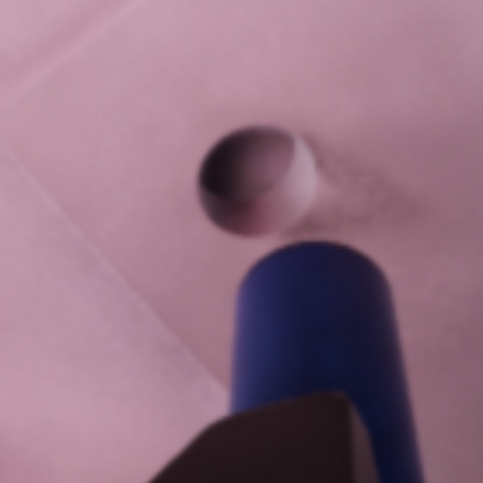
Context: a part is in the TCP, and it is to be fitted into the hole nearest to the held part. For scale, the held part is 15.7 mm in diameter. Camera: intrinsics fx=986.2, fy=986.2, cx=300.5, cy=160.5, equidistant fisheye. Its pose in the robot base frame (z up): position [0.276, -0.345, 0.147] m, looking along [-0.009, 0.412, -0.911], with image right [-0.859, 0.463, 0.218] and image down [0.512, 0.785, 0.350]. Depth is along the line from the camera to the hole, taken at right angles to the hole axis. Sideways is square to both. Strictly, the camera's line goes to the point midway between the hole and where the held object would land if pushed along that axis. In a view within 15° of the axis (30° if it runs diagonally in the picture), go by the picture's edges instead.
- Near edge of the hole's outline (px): (233, 132)
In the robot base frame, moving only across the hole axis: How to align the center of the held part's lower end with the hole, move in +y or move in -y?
+y
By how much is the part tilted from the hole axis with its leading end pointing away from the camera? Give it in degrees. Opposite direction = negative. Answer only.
-1
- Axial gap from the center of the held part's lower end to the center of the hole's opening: 44 mm
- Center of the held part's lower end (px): (314, 305)
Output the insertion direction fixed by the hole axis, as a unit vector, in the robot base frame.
[0.00, 0.00, -1.00]
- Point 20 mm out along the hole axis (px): (286, 242)
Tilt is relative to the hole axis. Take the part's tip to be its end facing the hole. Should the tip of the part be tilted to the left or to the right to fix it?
The tip should be tilted to the left.
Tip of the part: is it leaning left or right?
Right.
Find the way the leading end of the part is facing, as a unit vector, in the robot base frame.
[-0.22, 0.01, -0.98]
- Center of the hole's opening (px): (257, 182)
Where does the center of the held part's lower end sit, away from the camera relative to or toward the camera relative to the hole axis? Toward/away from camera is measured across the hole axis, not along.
Toward
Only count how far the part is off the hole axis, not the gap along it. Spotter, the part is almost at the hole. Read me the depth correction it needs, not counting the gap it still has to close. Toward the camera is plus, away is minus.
-5 mm
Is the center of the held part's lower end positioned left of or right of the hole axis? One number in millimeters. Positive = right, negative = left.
0
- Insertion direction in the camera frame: [-0.22, -0.35, 0.91]
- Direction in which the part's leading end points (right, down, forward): [-0.02, -0.45, 0.90]
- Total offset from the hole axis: 5 mm
